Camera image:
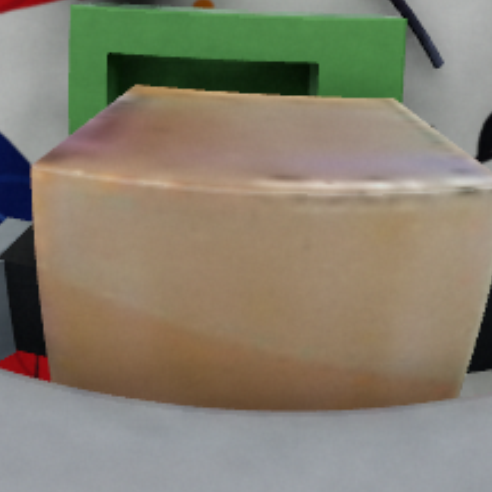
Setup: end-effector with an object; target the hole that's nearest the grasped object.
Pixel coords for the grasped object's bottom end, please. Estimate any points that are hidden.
(257, 215)
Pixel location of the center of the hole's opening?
(208, 161)
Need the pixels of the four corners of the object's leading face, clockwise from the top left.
(134, 84), (395, 98), (366, 314), (133, 303)
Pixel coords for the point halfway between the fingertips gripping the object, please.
(259, 281)
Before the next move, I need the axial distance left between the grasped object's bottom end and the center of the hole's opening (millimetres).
37.1 mm
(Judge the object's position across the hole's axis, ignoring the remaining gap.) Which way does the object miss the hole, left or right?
right
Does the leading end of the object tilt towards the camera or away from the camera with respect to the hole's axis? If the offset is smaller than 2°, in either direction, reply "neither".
neither
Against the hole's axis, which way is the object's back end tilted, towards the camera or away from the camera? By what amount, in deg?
0°
